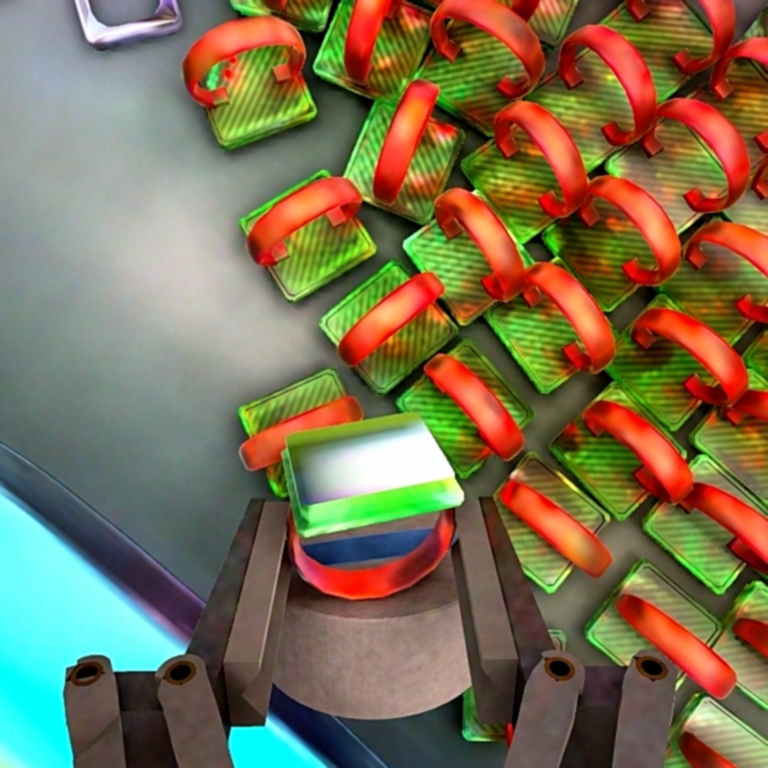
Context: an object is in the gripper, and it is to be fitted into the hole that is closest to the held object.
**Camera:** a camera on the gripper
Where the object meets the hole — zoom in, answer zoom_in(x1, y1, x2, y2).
zoom_in(300, 350, 650, 700)
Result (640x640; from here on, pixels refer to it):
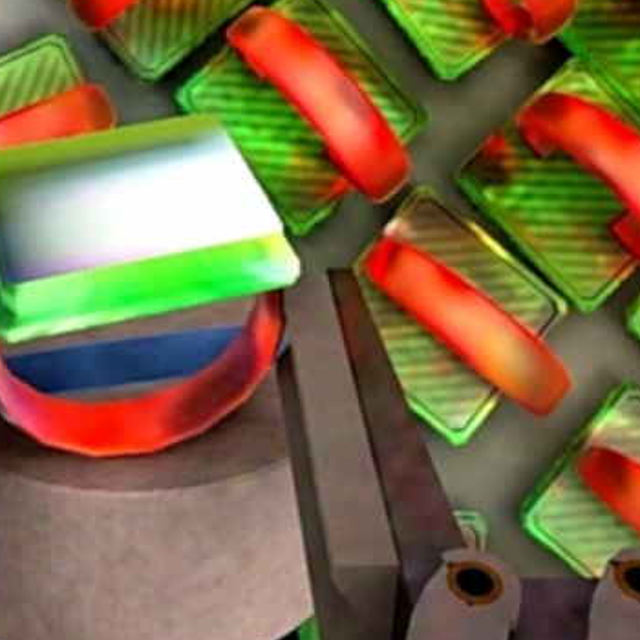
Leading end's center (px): (142, 433)
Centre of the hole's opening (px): (135, 360)
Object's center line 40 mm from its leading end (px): (122, 232)
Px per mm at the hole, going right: 5.3
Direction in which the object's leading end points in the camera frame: [0.07, 0.90, 0.44]
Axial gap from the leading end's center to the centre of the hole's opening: 1.1 mm
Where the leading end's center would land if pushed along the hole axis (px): (142, 438)
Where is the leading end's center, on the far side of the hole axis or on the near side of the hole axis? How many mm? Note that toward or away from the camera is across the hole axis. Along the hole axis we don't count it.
Near side, 25.8 mm
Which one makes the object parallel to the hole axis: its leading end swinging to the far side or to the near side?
Near side
